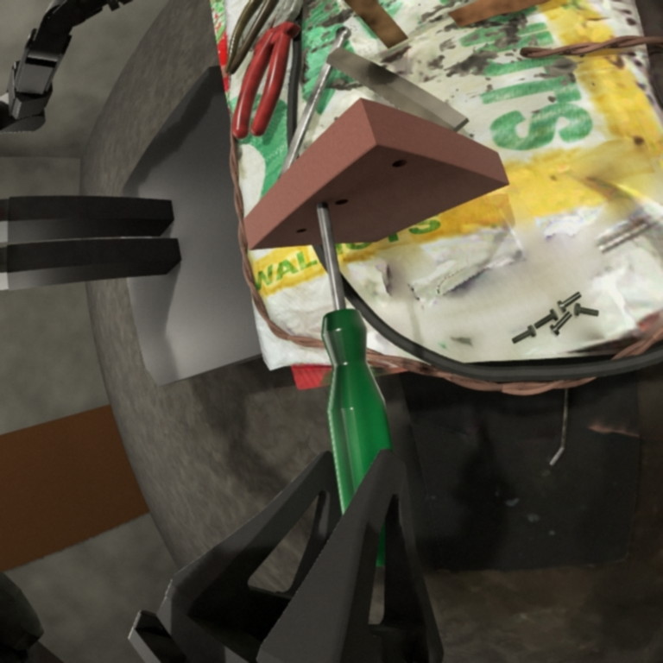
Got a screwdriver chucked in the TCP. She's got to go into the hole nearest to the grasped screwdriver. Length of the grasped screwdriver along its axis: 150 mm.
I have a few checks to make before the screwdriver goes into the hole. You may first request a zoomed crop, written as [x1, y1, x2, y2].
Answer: [270, 170, 370, 270]
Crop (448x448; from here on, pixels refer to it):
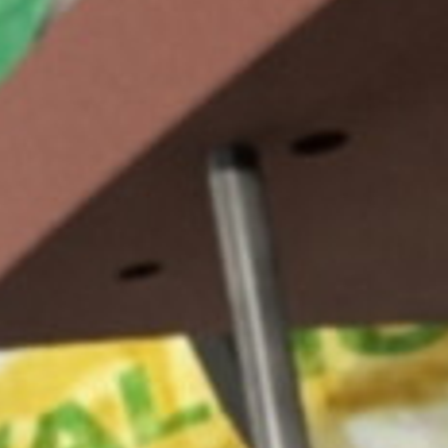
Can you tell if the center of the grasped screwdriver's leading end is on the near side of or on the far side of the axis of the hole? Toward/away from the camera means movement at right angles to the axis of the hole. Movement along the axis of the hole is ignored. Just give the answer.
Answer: near side
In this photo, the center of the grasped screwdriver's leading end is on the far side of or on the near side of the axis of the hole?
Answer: near side
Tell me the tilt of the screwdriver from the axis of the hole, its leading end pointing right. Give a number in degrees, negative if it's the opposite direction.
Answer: 2.4
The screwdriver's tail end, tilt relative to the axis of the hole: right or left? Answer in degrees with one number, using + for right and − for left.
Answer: -2.4
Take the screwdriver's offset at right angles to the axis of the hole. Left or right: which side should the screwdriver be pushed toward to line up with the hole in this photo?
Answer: right
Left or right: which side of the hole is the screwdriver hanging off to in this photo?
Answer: left
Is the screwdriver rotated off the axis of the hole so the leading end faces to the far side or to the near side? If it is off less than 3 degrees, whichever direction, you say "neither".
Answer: far side
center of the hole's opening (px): (319, 143)
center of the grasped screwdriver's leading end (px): (231, 152)
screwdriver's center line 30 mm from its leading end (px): (281, 435)
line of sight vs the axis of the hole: 70.1 degrees
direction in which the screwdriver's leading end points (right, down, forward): [-0.16, -0.97, 0.16]
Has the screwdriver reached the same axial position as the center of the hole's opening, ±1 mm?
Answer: yes
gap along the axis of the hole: 0.5 mm
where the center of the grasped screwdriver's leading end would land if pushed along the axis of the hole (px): (230, 148)
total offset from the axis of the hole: 9.7 mm
